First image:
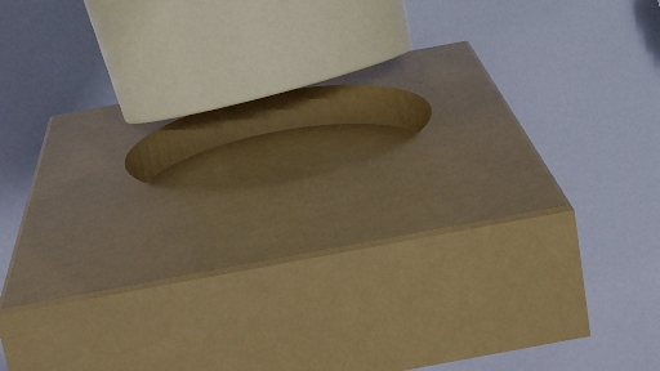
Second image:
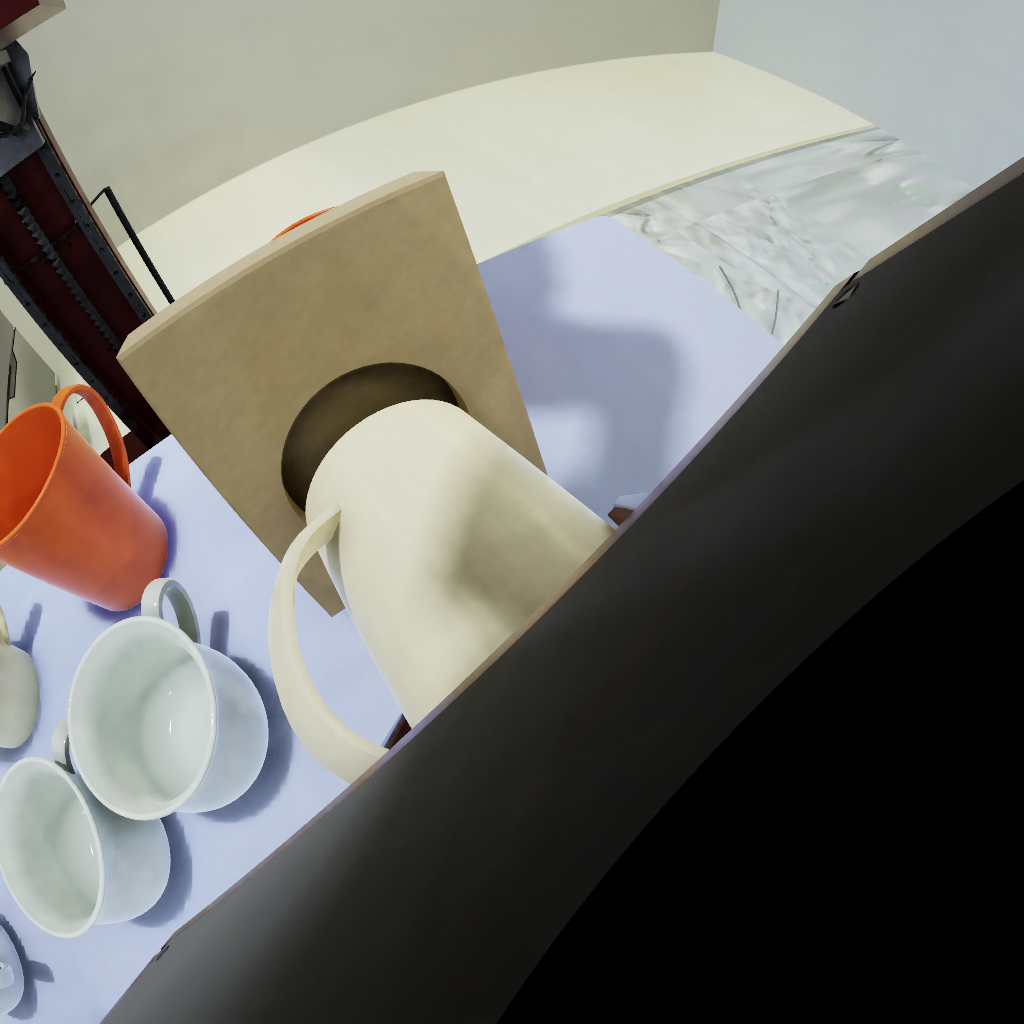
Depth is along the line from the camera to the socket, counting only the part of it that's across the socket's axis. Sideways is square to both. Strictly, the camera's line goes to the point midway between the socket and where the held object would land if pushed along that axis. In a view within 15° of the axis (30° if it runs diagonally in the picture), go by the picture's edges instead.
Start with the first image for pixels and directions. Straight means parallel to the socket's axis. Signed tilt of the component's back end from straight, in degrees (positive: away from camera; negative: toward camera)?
+11°

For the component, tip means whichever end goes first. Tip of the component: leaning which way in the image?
Right

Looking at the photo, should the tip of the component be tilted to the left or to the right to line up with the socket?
To the left.

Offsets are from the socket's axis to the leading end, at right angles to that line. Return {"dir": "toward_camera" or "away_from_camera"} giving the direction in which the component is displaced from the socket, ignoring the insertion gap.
{"dir": "away_from_camera"}

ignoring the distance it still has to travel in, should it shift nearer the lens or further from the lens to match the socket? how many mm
nearer the lens, 6.4 mm
